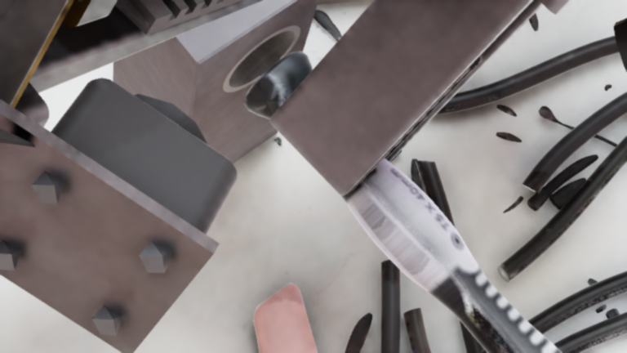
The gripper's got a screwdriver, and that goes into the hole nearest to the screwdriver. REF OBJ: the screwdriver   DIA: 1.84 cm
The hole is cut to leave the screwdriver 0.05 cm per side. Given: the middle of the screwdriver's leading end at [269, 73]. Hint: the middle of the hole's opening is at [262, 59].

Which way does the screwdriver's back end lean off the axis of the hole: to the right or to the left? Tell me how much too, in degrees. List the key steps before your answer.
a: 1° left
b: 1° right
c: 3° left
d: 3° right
Leading end at [269, 73]
50 mm back along its center line: [417, 234]
If it were straight, that would be at [408, 240]
The difference has a component of 11.0 px to the right
At about 4.47 px/mm, that's 11.0 / 4.47 = 2.5 mm
Its back end leans asin(2.5 / 50) = 3° that way, so its leading end points to the left
Answer: d
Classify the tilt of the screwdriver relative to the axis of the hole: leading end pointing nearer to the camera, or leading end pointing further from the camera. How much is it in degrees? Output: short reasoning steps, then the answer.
If it were straight, the screwdriver would be seen about 74° from end-on
It's seen about 80° from end-on
Its back end leans 80 - 74 = 6° further from the camera, so its leading end points nearer to the camera
Answer: 6° nearer
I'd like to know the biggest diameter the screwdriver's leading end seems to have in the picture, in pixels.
78
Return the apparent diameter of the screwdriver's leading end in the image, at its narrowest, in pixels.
14
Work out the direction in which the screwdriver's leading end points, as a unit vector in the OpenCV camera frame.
[-0.67, -0.73, 0.10]
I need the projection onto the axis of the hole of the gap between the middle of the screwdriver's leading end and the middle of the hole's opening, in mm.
4.7
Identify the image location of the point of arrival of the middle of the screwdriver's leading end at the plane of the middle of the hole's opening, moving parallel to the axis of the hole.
[256, 58]
